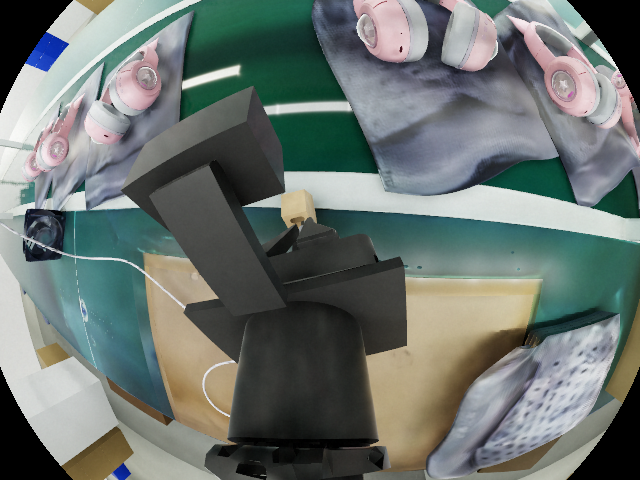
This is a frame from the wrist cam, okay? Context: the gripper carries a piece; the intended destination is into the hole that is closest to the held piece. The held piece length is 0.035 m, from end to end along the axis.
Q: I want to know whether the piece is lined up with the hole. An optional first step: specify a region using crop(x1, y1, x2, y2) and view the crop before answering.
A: crop(240, 170, 340, 270)
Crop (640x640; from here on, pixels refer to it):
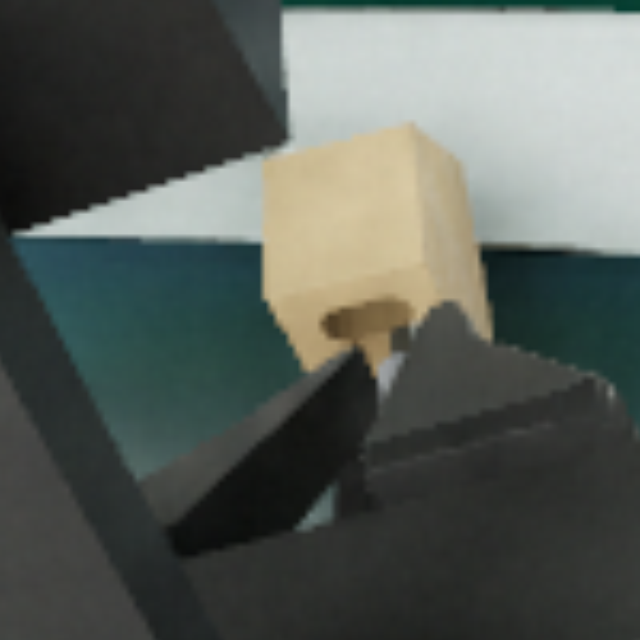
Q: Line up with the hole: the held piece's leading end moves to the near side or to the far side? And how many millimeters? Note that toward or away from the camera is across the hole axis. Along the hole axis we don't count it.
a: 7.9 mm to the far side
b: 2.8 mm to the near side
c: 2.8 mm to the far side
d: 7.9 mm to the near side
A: c
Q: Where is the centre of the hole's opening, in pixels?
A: [367, 319]
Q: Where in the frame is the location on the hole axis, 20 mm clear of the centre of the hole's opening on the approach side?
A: [375, 439]
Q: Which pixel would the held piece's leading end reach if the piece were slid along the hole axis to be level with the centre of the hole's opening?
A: [416, 302]
